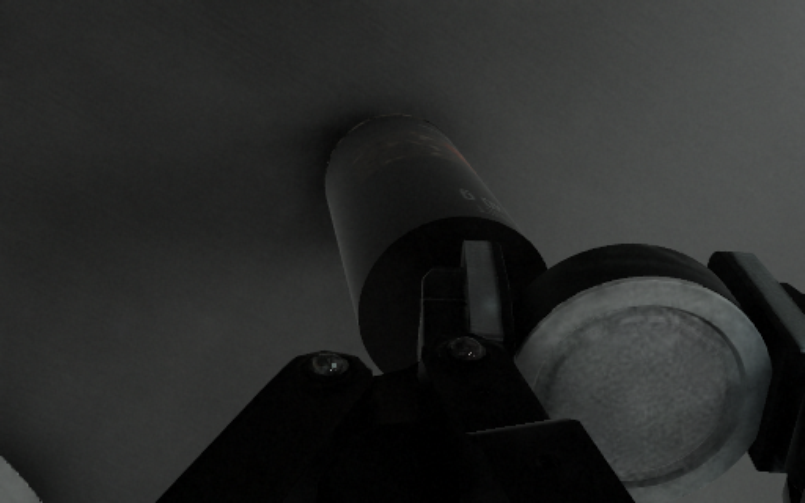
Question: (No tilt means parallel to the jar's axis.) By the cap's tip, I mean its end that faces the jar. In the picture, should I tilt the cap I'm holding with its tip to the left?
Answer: Yes

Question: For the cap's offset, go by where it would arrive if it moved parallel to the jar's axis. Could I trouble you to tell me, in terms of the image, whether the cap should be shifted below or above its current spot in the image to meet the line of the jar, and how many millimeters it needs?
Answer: Below, 8.3 mm

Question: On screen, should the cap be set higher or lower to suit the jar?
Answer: lower

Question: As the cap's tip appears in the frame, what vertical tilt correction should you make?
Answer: Tip tilted down

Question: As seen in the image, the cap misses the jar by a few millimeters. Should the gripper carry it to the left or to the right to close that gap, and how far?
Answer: To the left, 18.4 mm

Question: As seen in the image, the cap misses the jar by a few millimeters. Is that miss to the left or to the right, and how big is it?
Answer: To the right, 18.4 mm

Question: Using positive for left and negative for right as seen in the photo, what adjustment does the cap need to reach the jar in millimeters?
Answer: +18.4 mm
